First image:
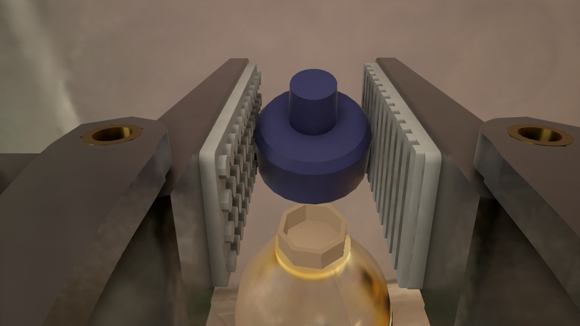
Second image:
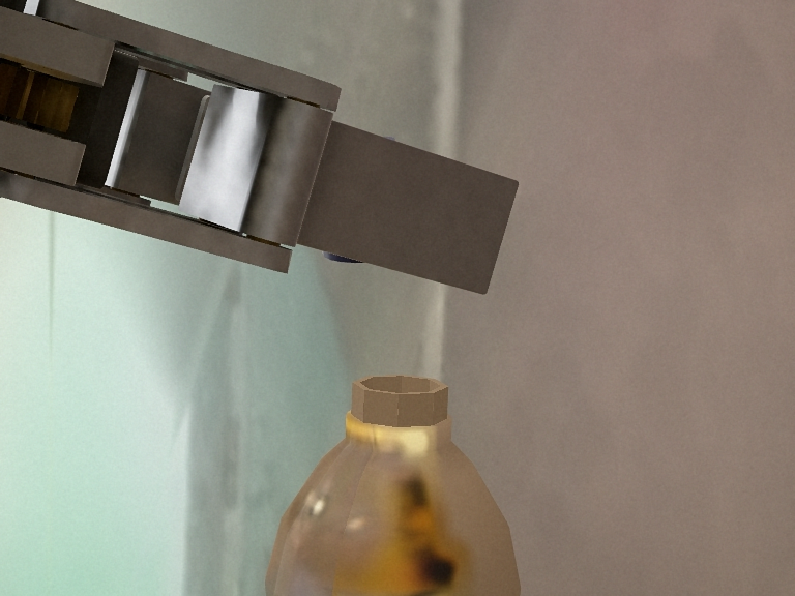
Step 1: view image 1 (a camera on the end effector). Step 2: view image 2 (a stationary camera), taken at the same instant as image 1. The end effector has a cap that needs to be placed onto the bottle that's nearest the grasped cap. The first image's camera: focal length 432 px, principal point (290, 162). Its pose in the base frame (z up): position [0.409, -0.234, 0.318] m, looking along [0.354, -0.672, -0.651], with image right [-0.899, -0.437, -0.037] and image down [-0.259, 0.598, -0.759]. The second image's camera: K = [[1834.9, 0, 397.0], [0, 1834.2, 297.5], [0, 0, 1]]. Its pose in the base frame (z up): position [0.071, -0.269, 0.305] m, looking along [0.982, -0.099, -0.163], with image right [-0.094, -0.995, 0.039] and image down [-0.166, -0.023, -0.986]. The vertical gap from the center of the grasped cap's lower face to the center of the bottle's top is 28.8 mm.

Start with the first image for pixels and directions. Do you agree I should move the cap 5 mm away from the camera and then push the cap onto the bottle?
No. Swing the cap's top 9.7 deg away from the camera, pivoting on its bottom. Then make that move, and push it straight on.
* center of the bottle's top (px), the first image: (312, 225)
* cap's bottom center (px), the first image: (312, 158)
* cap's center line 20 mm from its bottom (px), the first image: (313, 91)
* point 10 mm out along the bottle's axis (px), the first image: (312, 200)
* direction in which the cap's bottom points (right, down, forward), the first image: [0.03, 0.64, 0.77]
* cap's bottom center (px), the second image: (383, 247)
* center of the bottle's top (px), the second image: (400, 384)
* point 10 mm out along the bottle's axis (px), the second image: (402, 336)
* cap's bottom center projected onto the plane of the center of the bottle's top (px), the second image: (378, 385)
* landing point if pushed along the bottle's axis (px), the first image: (312, 240)
